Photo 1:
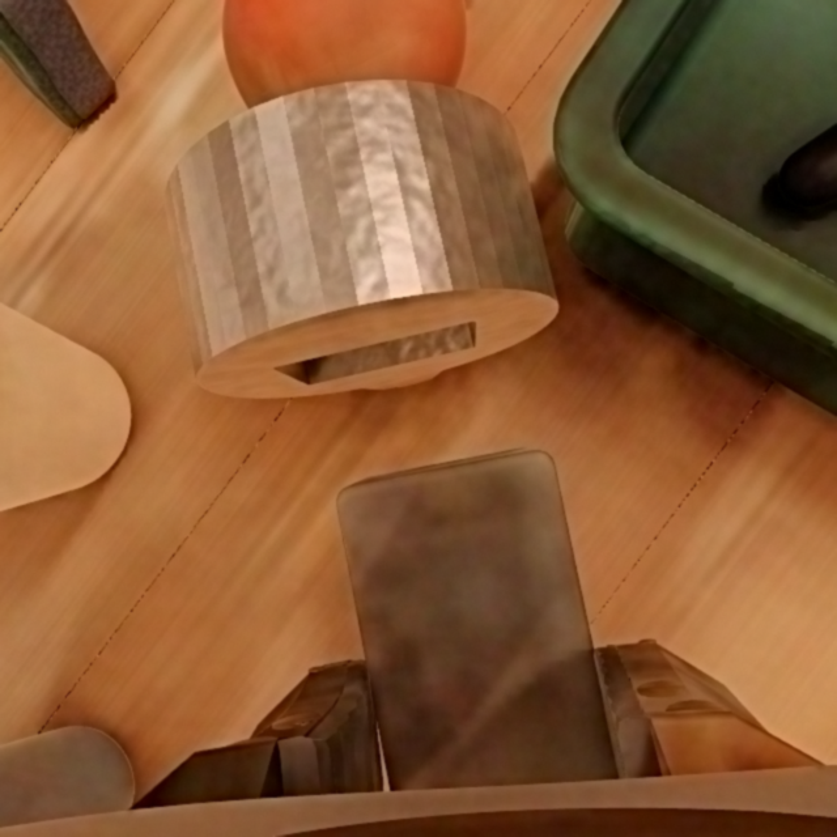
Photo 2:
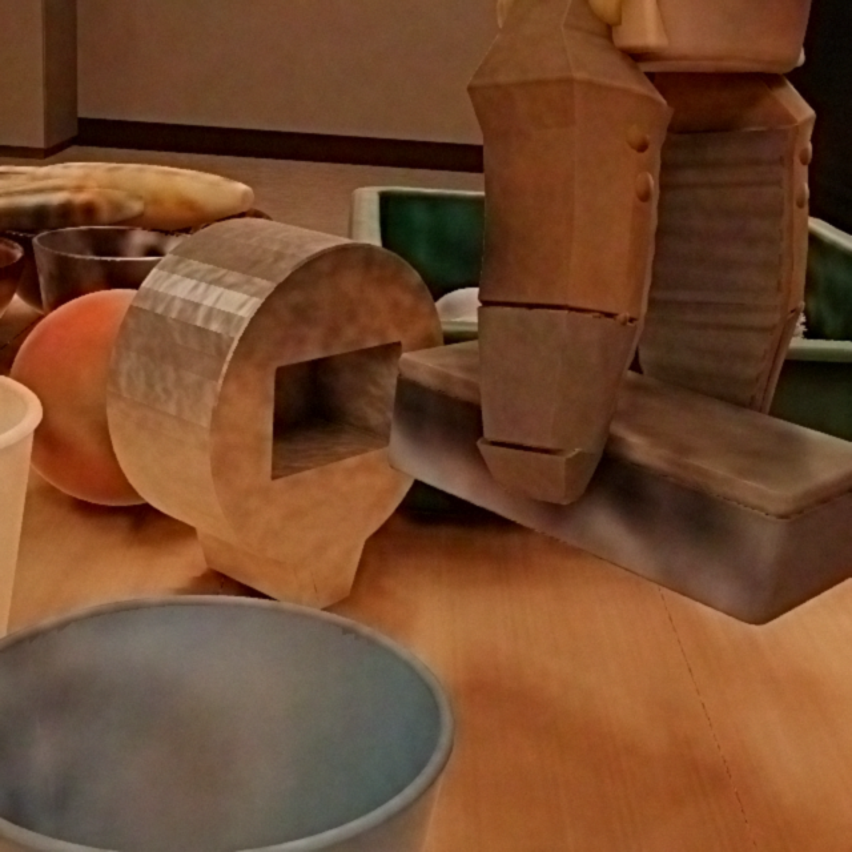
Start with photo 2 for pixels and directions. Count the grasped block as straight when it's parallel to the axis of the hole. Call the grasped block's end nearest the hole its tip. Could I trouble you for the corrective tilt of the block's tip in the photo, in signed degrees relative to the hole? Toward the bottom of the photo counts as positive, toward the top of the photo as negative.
+3°
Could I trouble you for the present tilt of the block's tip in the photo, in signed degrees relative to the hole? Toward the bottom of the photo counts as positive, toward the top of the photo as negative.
-3°
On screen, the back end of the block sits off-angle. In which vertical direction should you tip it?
Up
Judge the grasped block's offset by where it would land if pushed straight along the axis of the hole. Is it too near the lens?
No
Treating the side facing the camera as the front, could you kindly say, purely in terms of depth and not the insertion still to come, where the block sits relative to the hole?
Behind it
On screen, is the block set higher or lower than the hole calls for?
higher
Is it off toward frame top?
Yes
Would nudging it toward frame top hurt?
Yes
